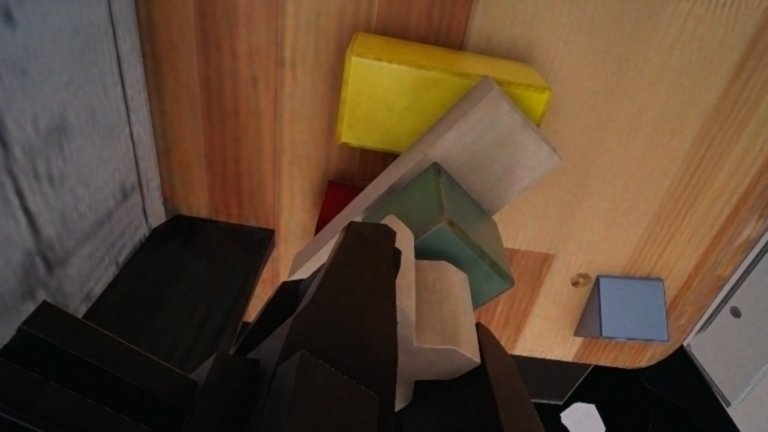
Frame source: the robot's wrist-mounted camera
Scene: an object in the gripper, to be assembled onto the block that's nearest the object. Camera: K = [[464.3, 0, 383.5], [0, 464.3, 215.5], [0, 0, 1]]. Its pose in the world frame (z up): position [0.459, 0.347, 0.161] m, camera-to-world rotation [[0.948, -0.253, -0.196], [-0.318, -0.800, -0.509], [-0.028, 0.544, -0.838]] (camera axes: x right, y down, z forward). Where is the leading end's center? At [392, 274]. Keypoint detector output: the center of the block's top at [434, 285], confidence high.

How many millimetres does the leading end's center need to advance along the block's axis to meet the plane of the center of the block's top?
6.6 mm
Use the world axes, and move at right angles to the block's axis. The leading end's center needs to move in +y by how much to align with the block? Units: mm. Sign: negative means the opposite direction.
-11.6
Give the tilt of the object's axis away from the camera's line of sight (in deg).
41 degrees
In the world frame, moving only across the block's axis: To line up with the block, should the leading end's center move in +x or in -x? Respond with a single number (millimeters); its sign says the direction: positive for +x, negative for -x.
7.4
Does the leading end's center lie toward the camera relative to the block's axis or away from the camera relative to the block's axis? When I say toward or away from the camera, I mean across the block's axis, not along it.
Toward
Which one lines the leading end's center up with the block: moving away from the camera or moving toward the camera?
Away
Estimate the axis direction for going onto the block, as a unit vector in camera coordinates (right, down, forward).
[0.03, -0.54, 0.84]
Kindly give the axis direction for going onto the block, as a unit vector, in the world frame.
[0.00, 0.00, -1.00]
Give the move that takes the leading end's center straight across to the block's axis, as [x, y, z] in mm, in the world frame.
[7.4, -11.6, 0.0]
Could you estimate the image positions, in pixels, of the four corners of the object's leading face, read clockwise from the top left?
[316, 273], [392, 210], [469, 276], [391, 327]
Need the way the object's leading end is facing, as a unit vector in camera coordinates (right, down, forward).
[0.05, -0.56, 0.83]
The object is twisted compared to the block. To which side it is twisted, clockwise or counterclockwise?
Counterclockwise
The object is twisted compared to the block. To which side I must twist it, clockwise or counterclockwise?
Clockwise
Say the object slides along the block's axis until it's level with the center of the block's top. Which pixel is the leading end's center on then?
[392, 256]
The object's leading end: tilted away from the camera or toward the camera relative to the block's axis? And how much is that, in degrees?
Toward, 1 degree
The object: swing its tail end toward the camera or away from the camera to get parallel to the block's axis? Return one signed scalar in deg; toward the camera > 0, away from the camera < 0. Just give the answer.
1
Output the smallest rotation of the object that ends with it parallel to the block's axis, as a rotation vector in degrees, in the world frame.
[-1, 1, 0]
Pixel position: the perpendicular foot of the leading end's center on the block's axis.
[436, 303]
